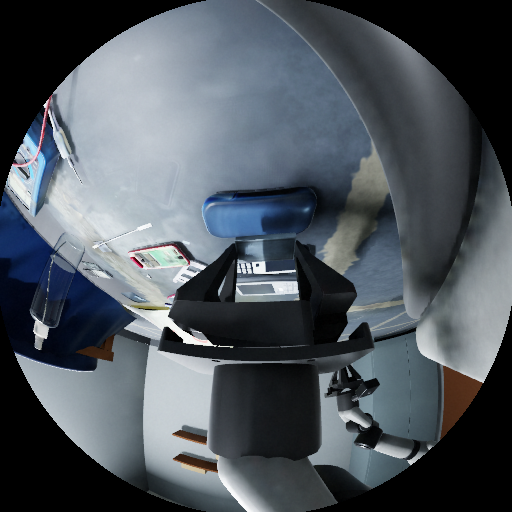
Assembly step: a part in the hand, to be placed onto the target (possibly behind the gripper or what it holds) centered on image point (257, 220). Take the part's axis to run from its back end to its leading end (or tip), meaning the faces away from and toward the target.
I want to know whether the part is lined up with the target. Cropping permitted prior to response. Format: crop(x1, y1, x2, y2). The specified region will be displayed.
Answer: crop(140, 90, 360, 310)
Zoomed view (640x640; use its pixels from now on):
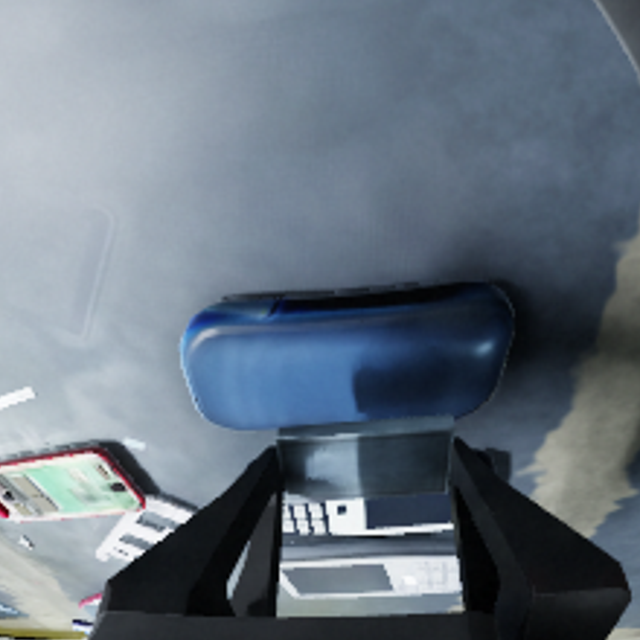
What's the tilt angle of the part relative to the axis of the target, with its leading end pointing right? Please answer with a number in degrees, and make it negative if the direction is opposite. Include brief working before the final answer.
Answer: Leading end at x=363, y=455
10 mm back along its center line: x=363, y=480
If it were straight, that would be at x=363, y=483
The difference has a component of 0.1 px right
At about 3.45 px/mm, that's 0.1 / 3.45 = 0.0 mm
Its back end leans asin(0.0 / 10) = 0° that way
Answer: 0
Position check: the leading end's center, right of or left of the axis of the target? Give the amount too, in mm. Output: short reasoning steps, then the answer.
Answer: Leading end at x=363, y=455, target at x=342, y=380
Gap along the axis ≈ 31.8 mm
Pushed straight on, it lands at x=363, y=381
Its miss has a component of 21.2 px right
Scale that way ≈ 2.94 px/mm
Offset = 21.2 / 2.94 = 7.2 mm
Answer: Right, 7.2 mm
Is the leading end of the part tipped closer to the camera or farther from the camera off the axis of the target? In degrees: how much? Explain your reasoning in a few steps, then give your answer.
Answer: If it were straight, the part would be seen about 53° from end-on
It's seen about 47° from end-on
Its back end leans 53 - 47 = 6° closer to the camera, so its leading end points farther from the camera
Answer: Farther, 6°
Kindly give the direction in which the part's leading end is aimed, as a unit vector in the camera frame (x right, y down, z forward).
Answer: [0.03, -0.76, 0.64]
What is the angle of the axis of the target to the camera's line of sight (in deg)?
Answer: 45°
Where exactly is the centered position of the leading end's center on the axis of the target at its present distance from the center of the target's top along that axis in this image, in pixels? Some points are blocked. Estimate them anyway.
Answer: x=339, y=454
